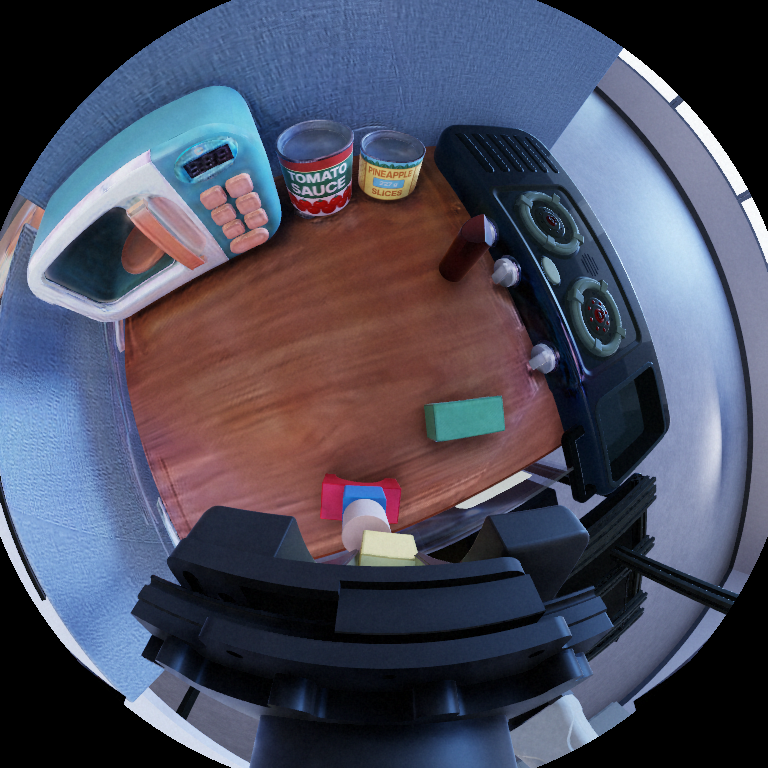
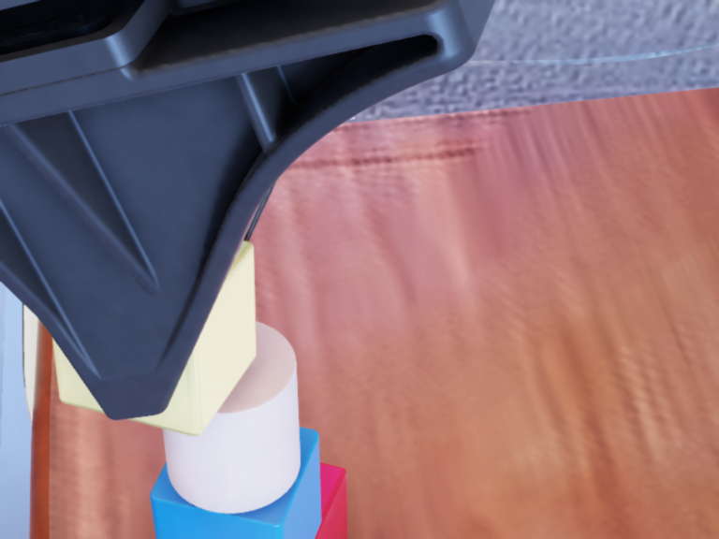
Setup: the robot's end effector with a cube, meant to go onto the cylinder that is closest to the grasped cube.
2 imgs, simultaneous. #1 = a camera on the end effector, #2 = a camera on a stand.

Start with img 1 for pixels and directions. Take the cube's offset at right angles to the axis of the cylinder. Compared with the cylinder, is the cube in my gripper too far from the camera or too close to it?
It's too far from the camera.

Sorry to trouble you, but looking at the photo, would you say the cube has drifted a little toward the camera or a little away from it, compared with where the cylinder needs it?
away

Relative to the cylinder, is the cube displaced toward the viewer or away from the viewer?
Away from the viewer

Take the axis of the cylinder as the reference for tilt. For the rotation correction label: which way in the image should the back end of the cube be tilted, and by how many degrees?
Right, 6°

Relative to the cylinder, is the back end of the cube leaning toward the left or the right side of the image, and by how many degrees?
Toward the left side, 6 degrees

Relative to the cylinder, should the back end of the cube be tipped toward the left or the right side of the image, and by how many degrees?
Toward the right side, 6 degrees

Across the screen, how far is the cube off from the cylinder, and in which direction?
8 mm to the right

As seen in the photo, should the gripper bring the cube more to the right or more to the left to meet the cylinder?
It should bring it more to the left.

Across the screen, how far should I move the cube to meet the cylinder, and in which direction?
8 mm to the left
